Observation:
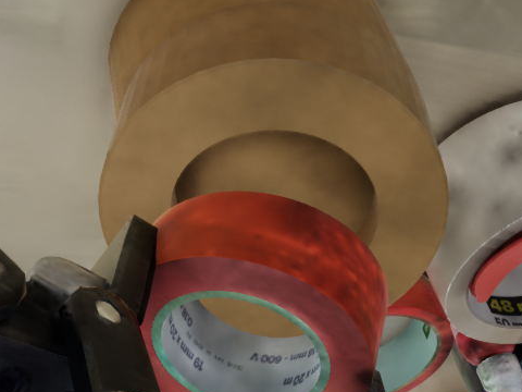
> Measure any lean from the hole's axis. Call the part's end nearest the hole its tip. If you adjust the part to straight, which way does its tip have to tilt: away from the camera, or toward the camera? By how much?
Away from the camera, 5 degrees
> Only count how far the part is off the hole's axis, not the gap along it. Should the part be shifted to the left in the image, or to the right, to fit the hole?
It should be shifted to the right.
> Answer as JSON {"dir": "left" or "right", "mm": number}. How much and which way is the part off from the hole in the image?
{"dir": "left", "mm": 2.6}
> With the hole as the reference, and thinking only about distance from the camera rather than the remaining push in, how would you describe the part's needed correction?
Further from the camera
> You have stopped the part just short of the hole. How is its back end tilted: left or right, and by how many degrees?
Left, 12°
